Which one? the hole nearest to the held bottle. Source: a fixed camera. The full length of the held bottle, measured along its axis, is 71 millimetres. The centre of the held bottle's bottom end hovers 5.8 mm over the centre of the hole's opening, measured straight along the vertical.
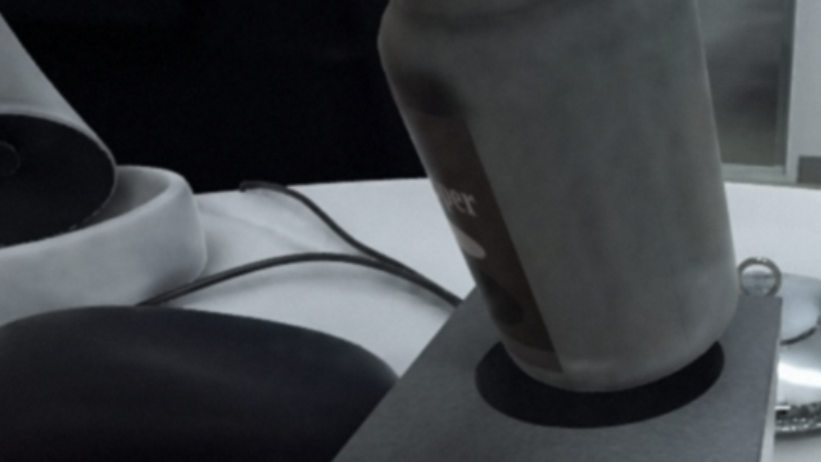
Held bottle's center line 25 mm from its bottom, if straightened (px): (610, 168)
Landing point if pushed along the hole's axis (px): (625, 342)
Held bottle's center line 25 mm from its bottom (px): (587, 187)
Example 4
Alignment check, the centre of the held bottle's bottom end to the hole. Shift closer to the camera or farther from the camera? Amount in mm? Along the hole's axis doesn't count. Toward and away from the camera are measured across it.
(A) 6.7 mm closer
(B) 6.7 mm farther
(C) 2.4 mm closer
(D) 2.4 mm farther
A
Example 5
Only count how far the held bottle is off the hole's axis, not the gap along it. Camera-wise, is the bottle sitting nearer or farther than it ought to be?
farther
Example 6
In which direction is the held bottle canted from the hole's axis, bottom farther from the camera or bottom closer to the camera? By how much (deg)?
13° farther
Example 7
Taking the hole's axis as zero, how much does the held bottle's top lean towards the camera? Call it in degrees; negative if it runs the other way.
13
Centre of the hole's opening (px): (601, 361)
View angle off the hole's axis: 61°
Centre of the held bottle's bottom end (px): (622, 313)
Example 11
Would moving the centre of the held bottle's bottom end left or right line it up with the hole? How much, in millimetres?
4.8 mm left
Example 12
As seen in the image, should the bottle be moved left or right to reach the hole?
Left
